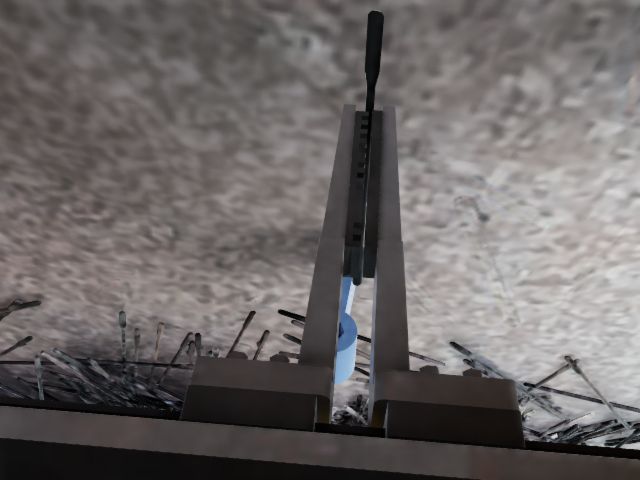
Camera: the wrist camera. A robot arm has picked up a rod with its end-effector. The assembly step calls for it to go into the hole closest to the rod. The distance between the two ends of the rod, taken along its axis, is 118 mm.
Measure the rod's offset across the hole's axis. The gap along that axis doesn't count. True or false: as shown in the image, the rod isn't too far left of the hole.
True

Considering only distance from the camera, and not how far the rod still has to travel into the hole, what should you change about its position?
Move it closer to the camera

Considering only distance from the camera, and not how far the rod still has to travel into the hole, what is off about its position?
It is too far from the camera

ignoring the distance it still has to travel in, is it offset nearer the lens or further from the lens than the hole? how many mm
further from the lens, 10 mm

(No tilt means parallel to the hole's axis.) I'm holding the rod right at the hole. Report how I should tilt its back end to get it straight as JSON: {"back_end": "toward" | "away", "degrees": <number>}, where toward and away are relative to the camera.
{"back_end": "toward", "degrees": 5}

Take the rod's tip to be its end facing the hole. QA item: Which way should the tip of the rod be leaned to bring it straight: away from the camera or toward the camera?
The tip should be leaned 5° away from the camera.

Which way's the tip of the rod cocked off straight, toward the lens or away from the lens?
Toward
